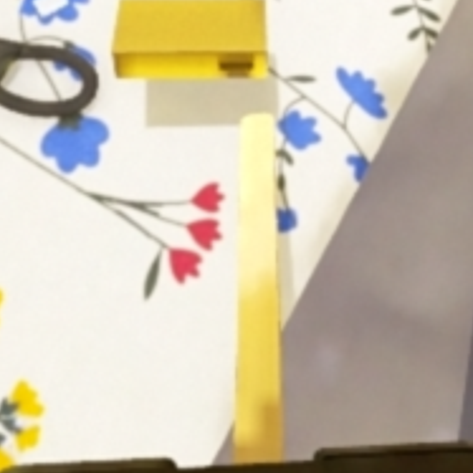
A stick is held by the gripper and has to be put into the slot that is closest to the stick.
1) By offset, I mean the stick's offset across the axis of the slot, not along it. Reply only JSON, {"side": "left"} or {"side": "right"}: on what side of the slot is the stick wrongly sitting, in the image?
{"side": "right"}
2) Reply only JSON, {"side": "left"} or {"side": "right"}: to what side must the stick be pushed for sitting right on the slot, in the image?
{"side": "left"}
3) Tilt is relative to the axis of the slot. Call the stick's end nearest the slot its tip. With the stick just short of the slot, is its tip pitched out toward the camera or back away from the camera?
Back away from the camera
